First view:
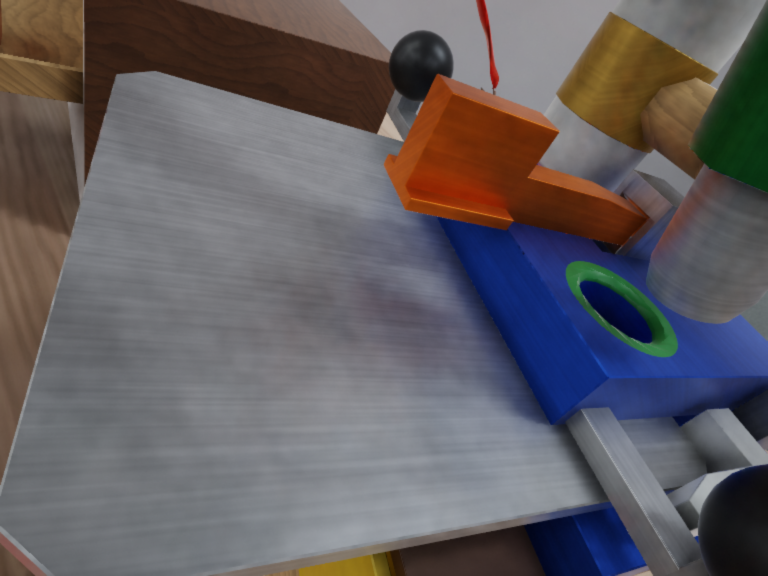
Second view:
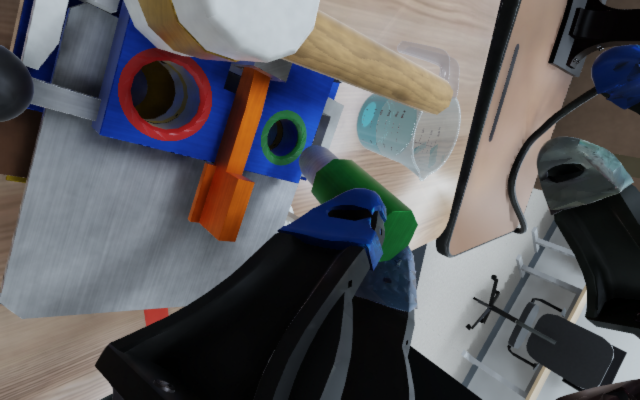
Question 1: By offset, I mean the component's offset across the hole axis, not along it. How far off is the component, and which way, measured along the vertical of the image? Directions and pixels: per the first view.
7 mm toward the bottom
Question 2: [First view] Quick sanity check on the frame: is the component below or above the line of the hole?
Below
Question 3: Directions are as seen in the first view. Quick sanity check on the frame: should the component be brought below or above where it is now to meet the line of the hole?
Above
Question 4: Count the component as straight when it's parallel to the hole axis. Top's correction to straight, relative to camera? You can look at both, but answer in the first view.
10° away from the camera.
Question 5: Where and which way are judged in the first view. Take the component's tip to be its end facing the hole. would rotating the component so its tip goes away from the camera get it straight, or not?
no
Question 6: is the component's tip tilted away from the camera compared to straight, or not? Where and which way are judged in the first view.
yes
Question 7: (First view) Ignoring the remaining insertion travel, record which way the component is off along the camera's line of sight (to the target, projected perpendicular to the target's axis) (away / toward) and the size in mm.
Toward, 8 mm
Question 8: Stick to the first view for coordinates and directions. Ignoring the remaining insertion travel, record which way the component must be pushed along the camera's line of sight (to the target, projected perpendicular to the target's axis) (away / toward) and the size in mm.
Away, 8 mm
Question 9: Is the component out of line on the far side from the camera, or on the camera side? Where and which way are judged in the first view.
On the camera side, 8 mm.
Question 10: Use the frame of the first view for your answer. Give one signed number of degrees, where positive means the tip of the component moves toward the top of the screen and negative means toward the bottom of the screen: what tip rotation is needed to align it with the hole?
13
